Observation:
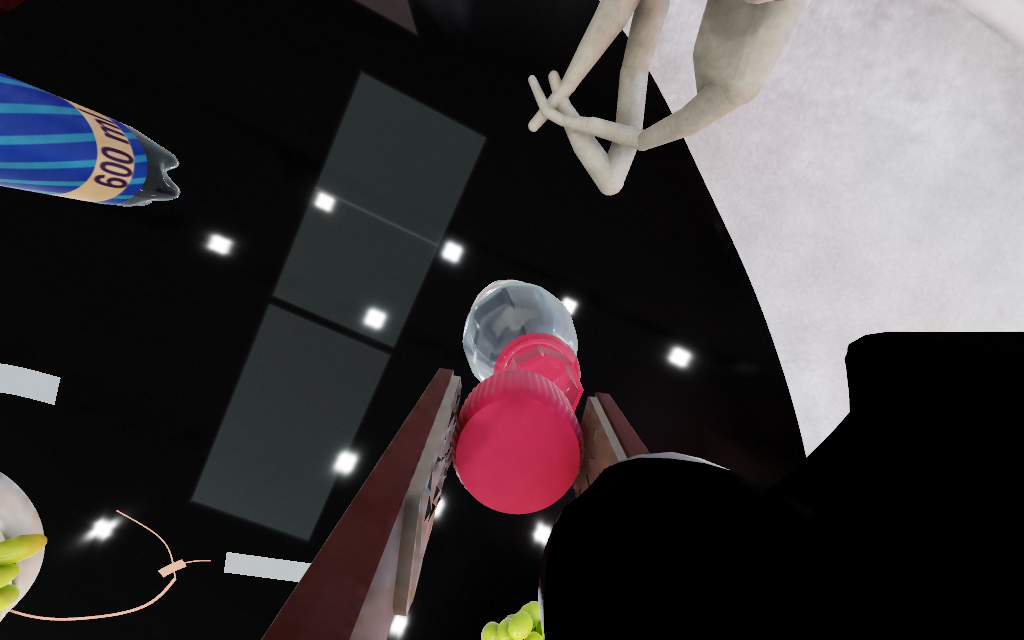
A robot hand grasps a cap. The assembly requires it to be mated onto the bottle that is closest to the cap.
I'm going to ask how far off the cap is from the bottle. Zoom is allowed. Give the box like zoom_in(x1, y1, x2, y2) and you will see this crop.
zoom_in(380, 300, 640, 560)
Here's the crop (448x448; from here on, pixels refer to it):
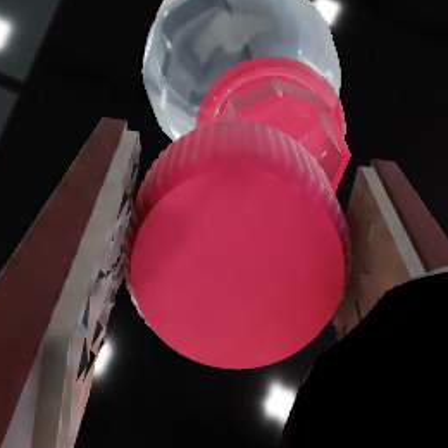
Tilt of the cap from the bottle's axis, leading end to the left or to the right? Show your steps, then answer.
Leading end at [235, 216]
10 mm back along its center line: [236, 247]
If it were straight, that would be at [241, 248]
The difference has a component of 4.6 px to the left
At about 7.33 px/mm, that's 4.6 / 7.33 = 0.6 mm
Its rear end leans asin(0.6 / 10) = 3° that way, so its leading end points to the right
Final answer: Right
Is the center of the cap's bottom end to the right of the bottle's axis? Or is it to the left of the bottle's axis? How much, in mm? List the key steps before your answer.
Leading end at [235, 216], bottle at [283, 158]
Gap along the axis ≈ 17.7 mm
Pushed straight on, it lands at [227, 173]
Its miss has a component of 58.6 px to the left
Scale that way ≈ 5.45 px/mm
Offset = 58.6 / 5.45 = 10.8 mm
Final answer: 10.8 mm left
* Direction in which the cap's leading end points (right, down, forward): [0.00, -0.13, 0.99]
